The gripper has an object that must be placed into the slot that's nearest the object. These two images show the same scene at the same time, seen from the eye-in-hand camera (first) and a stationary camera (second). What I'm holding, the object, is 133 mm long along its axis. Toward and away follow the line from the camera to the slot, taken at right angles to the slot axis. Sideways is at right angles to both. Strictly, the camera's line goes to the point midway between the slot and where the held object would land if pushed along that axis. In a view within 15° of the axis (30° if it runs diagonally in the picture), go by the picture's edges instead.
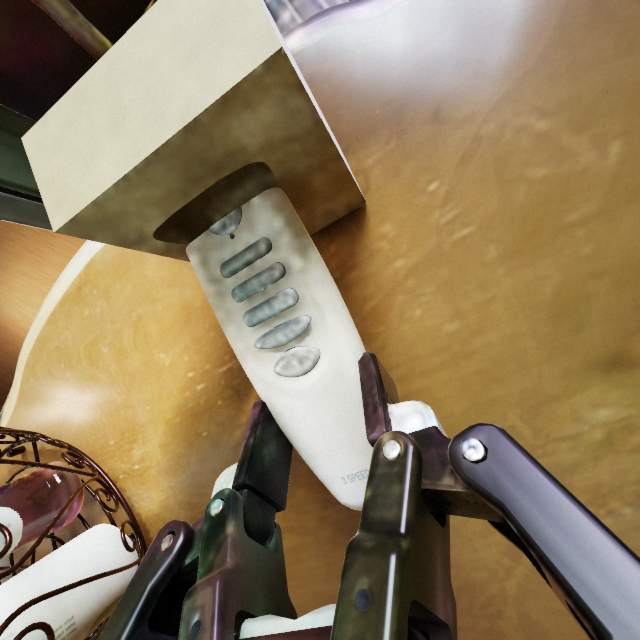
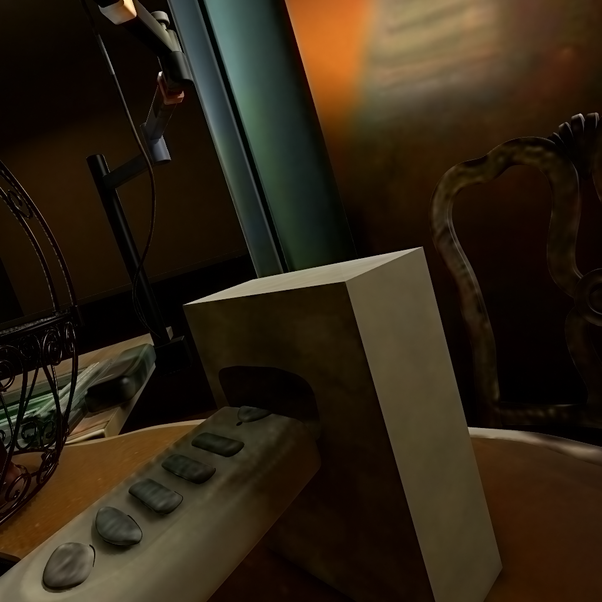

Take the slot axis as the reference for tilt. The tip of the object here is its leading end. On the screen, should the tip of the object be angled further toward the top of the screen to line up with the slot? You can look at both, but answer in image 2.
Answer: No
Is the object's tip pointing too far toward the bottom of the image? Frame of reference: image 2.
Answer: No
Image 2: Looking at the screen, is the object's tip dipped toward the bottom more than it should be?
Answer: No
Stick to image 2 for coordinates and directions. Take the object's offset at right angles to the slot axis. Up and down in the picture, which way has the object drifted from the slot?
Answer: Down
